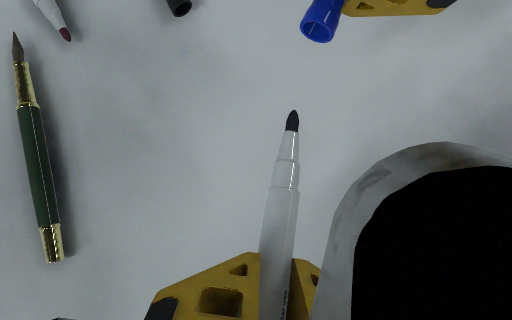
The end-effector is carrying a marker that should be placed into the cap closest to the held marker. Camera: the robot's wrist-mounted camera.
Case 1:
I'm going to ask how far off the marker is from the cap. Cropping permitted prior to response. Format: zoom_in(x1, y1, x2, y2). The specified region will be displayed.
zoom_in(190, 0, 420, 230)
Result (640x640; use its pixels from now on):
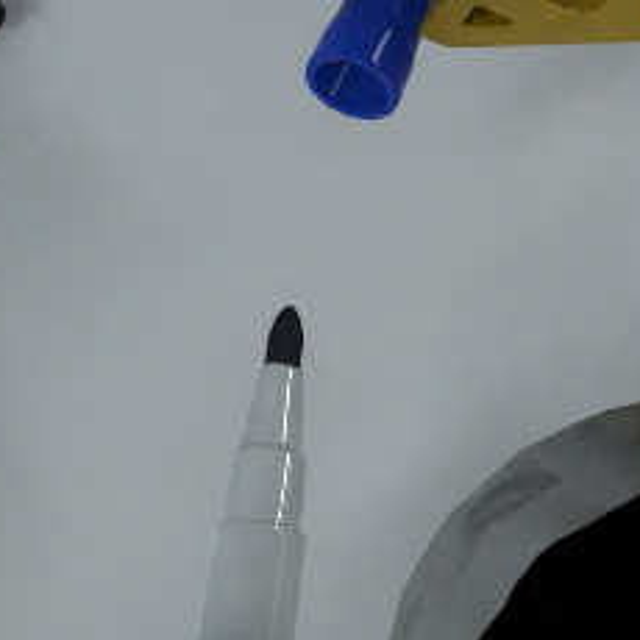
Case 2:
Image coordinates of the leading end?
[290, 306]
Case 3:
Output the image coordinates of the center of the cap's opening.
[350, 88]
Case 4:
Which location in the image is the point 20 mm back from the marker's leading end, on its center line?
[270, 457]
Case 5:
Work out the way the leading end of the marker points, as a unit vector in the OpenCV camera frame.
[0.15, -0.97, 0.21]
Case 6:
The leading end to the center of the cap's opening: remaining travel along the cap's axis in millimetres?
33.6 mm
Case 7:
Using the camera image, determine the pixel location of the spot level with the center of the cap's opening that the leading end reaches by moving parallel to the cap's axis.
[385, 92]
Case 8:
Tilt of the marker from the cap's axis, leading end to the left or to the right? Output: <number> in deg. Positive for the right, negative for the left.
-15
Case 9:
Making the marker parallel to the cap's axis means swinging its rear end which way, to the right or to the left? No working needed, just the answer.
Left
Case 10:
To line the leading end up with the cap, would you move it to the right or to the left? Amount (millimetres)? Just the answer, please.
4.6 mm left
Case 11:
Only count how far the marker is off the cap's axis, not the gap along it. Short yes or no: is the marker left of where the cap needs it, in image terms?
No
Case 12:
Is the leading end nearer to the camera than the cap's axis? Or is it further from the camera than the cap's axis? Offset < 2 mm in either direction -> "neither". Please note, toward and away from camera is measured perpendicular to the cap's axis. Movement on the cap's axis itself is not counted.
Nearer
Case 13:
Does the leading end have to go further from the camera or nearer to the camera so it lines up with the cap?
Further
